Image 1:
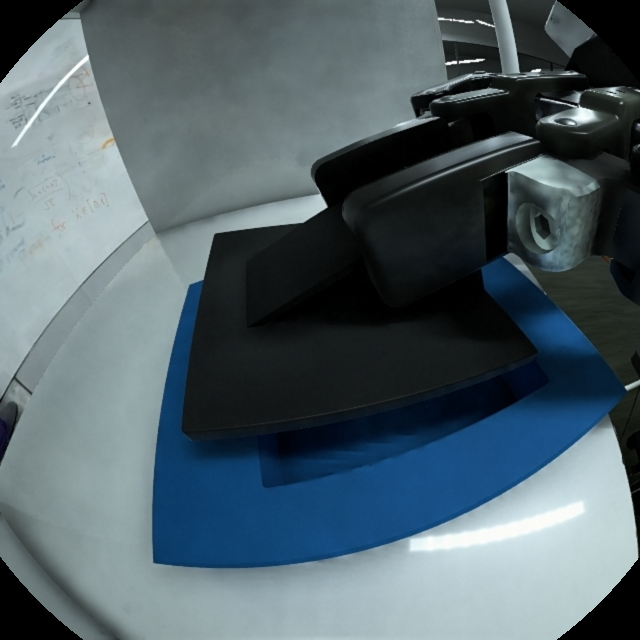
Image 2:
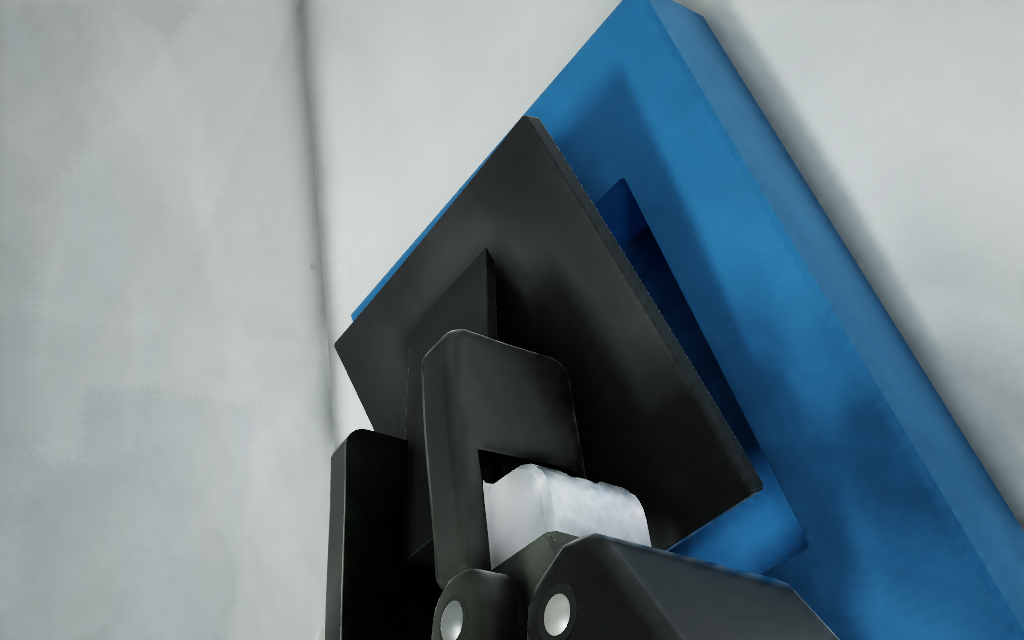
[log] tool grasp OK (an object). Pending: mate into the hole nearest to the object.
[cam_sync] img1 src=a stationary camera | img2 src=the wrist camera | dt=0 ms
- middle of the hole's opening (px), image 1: x=377, y=327
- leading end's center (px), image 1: x=344, y=289
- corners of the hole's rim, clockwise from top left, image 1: x=250, y=290, x=428, y=243, x=550, y=381, x=262, y=488
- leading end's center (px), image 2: x=519, y=400
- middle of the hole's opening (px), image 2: x=571, y=445
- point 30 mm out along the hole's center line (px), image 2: x=436, y=442
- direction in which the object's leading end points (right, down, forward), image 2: [0.69, -0.05, 0.72]
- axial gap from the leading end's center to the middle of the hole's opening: 12.5 mm
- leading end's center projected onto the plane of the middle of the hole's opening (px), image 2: x=570, y=403
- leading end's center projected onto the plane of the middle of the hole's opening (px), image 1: x=350, y=325
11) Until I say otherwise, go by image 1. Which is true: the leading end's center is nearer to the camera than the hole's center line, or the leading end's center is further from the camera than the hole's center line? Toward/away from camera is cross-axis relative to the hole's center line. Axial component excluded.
further
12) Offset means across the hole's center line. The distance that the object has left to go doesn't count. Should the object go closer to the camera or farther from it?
Closer
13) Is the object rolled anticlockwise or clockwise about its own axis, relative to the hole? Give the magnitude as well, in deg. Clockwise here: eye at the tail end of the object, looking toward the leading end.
0 degrees
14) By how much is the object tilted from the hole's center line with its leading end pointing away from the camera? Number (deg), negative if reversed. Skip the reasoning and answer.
-1
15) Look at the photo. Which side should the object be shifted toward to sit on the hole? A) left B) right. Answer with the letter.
B
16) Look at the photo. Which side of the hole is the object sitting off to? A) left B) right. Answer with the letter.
A
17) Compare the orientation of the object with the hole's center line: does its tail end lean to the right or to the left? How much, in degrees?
right, 10 degrees
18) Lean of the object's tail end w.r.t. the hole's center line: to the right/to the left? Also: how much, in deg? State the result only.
right, 10 degrees
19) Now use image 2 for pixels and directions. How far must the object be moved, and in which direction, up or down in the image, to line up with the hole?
7.4 mm down
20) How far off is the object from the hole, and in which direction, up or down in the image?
7.4 mm up
